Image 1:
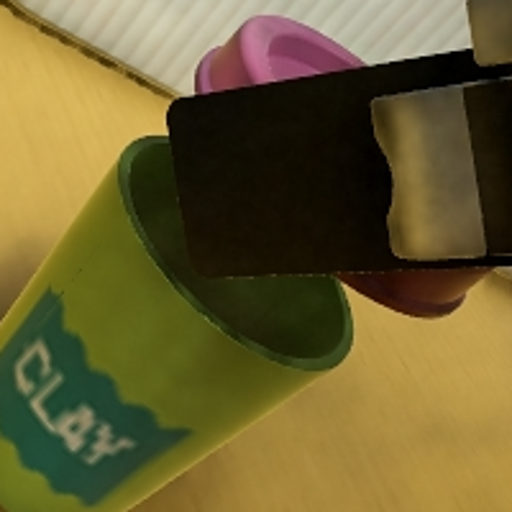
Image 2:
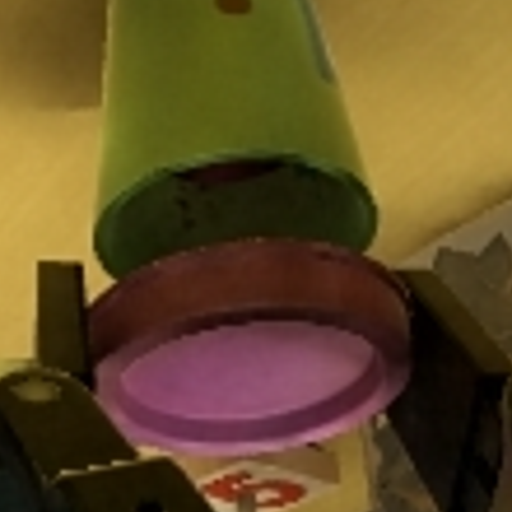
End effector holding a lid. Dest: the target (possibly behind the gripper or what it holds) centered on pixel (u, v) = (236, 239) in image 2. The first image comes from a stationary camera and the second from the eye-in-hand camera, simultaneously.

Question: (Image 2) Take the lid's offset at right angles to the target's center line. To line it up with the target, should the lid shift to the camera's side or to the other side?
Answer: the other side
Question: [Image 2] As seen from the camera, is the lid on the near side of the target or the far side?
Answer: near
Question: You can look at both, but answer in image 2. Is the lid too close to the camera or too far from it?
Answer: Too close
